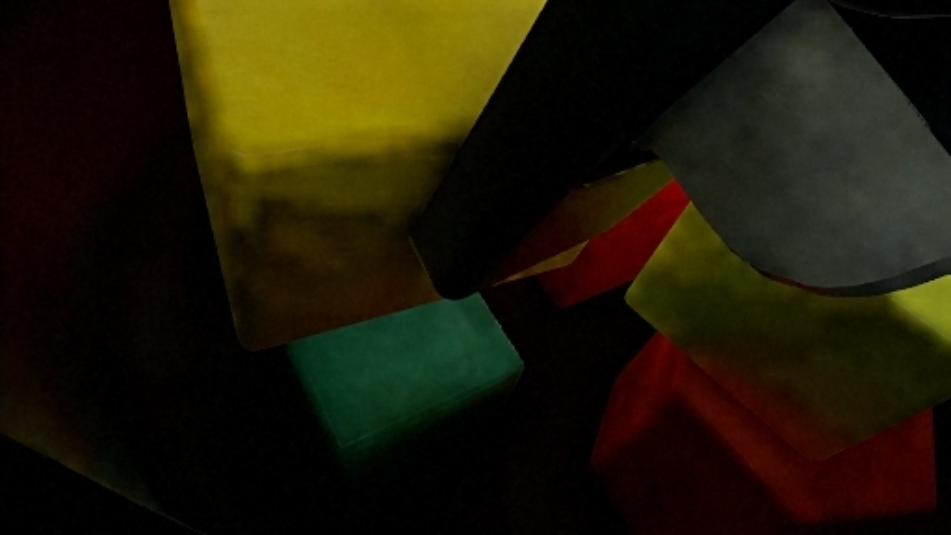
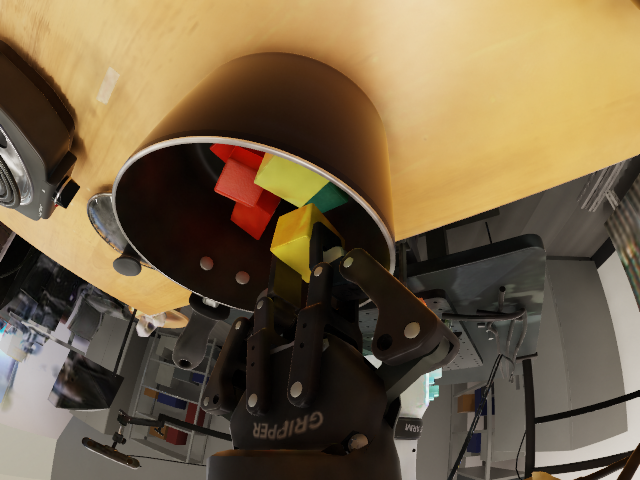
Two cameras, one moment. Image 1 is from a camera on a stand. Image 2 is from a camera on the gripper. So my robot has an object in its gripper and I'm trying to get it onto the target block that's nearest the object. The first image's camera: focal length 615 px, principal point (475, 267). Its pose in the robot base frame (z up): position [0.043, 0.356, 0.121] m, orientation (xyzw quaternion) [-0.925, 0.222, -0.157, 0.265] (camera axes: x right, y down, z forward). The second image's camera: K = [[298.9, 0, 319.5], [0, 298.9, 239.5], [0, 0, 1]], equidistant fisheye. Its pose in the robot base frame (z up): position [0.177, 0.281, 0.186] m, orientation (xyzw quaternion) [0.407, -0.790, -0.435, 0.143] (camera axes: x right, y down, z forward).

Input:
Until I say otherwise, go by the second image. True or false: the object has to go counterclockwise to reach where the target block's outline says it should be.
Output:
True.
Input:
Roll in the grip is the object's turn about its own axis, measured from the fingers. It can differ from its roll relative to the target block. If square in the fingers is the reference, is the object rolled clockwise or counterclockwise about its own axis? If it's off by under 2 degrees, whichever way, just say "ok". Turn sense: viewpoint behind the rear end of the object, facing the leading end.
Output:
clockwise
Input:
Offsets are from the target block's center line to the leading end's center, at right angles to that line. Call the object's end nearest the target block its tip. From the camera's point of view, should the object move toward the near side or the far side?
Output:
Toward the near side.
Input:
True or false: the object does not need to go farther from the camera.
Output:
True
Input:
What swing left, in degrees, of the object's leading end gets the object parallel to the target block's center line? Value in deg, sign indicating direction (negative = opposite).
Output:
-1
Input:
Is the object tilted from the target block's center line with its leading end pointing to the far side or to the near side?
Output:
far side
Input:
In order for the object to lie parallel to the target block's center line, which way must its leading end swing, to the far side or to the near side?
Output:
near side
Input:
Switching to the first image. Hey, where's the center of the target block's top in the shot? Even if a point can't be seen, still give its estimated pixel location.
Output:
(393, 323)
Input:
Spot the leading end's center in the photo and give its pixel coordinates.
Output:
(388, 207)
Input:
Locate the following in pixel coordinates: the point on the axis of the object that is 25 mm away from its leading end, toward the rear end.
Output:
(430, 38)
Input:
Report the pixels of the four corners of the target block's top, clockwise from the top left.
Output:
(257, 280), (436, 220), (530, 367), (337, 460)
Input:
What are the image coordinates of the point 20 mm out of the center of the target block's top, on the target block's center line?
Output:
(403, 248)
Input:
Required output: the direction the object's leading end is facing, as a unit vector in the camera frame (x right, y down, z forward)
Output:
[-0.26, 0.51, 0.82]
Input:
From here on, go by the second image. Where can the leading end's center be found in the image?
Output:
(312, 228)
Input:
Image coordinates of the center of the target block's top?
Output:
(318, 197)
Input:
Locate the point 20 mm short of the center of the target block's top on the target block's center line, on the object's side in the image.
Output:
(314, 218)
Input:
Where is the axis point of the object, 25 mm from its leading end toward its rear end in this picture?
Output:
(308, 257)
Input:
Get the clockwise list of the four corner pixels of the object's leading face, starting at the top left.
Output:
(278, 216), (312, 200), (345, 239), (312, 251)
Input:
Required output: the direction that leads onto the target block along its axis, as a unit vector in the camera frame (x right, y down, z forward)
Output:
[0.13, -0.80, 0.58]
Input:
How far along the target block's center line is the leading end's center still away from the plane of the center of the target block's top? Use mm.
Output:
27.0 mm
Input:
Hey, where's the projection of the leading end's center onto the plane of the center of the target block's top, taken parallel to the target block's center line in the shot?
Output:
(317, 199)
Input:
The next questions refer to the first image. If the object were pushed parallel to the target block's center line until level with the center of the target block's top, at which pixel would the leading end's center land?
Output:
(378, 317)
